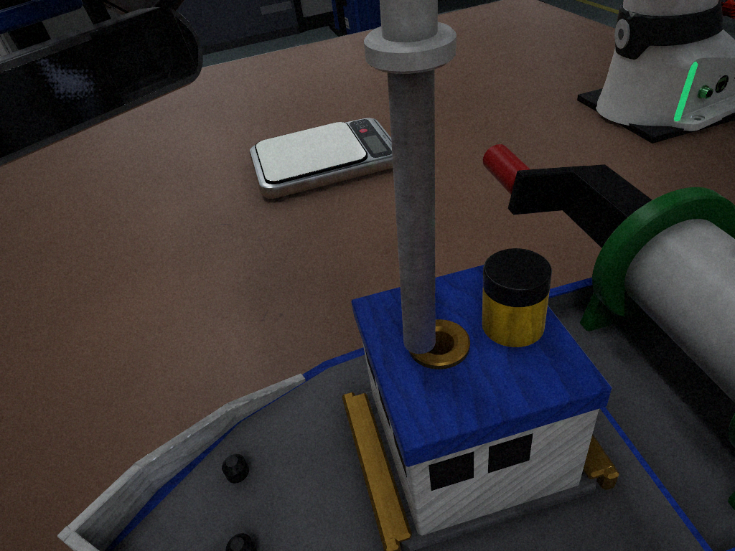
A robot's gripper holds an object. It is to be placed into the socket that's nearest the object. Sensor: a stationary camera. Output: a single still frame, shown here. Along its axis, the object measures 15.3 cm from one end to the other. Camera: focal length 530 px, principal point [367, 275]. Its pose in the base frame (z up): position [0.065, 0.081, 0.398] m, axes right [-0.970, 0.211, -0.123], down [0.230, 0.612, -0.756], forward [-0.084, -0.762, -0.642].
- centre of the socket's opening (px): [438, 340]
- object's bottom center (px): [419, 346]
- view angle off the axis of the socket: 42 degrees
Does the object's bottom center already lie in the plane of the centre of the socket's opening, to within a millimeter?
no
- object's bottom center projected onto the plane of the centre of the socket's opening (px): [421, 364]
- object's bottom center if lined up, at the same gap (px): [437, 322]
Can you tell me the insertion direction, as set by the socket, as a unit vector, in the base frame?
[0.00, 0.00, -1.00]
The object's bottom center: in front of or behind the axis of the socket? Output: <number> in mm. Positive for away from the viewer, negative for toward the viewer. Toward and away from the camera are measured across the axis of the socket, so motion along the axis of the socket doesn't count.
-8.1
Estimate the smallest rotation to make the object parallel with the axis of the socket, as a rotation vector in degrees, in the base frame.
[1, 2, 0]
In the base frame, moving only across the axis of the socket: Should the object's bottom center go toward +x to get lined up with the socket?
no
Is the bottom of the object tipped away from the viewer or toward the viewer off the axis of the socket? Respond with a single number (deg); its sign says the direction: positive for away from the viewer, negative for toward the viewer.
0
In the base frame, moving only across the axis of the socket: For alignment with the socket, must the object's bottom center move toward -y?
yes
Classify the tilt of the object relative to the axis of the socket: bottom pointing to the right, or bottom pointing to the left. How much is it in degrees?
left, 2 degrees
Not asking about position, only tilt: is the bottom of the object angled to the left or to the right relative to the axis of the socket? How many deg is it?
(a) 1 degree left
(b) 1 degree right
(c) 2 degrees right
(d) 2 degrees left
d
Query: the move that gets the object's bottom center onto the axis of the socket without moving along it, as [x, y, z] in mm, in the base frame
[-6.9, -6.6, 0.0]
